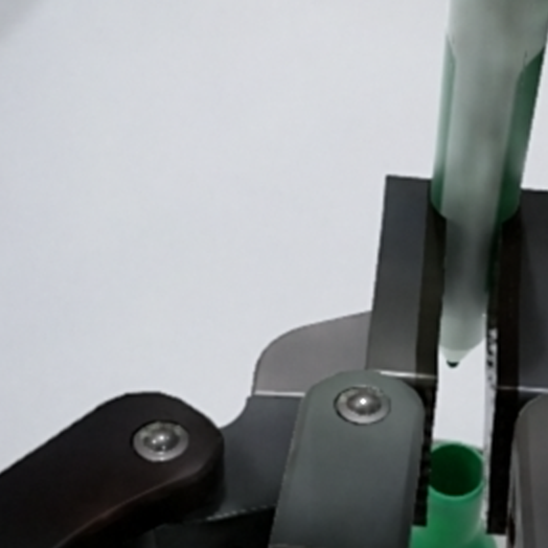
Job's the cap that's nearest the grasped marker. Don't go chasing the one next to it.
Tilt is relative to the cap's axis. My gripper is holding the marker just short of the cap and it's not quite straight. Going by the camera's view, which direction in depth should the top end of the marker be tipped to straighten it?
Away from the camera
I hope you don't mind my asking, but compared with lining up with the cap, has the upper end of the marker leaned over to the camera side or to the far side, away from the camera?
Camera side
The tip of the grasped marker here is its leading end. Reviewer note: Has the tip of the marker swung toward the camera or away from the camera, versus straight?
The tip has swung 9.5° away from the camera.
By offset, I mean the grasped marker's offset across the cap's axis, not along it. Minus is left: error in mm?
-2.3 mm
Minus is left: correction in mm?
2.3 mm
